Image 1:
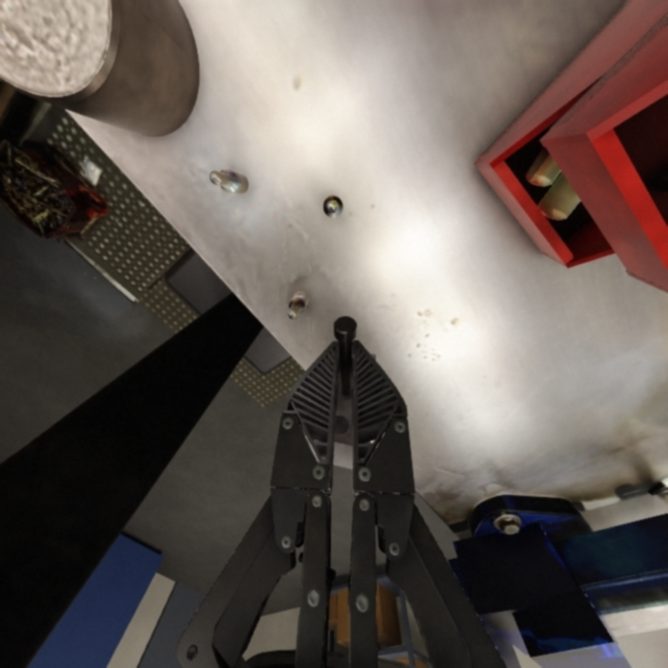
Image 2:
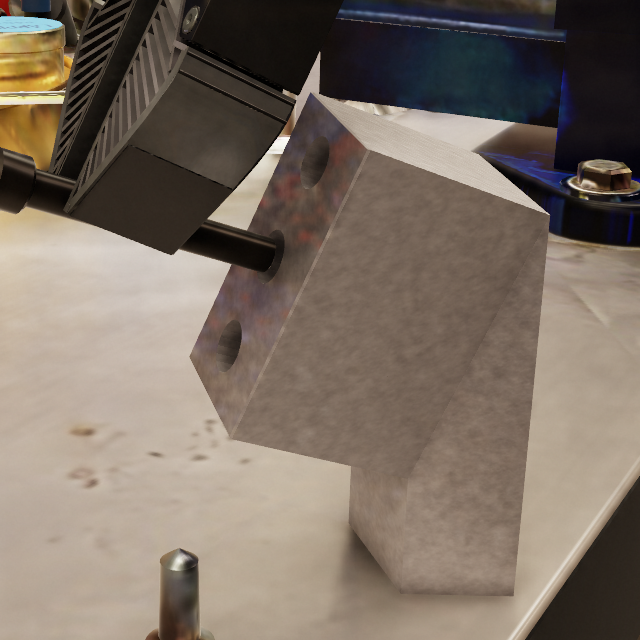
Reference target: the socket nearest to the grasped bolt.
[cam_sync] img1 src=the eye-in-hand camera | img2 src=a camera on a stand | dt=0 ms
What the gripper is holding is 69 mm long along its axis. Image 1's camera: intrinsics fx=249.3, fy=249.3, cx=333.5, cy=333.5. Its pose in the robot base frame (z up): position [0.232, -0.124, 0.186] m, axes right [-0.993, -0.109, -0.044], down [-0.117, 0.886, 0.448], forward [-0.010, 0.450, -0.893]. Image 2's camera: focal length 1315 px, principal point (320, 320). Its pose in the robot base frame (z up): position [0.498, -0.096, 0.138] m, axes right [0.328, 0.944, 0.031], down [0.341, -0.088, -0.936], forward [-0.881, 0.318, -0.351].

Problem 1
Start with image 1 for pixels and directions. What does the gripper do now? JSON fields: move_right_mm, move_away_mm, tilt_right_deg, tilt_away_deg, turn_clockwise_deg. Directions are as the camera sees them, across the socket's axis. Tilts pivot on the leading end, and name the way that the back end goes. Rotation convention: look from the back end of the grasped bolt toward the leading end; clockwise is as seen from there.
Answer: {"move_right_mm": -0.1, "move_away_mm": 0.0, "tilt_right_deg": 4, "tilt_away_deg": 0, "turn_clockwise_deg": 0}
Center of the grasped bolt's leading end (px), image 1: (346, 390)
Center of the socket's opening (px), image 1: (345, 391)
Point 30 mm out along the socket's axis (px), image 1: (349, 367)
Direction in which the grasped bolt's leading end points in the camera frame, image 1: [0.04, 0.67, 0.74]
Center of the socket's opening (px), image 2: (270, 256)
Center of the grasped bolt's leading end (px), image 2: (267, 255)
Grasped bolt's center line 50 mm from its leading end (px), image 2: (72, 199)
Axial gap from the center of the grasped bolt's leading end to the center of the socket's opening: 1 mm
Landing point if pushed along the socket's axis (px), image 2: (270, 256)
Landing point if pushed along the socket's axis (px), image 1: (346, 391)
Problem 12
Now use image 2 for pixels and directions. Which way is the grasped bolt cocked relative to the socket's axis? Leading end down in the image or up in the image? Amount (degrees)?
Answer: Up, 1 degree
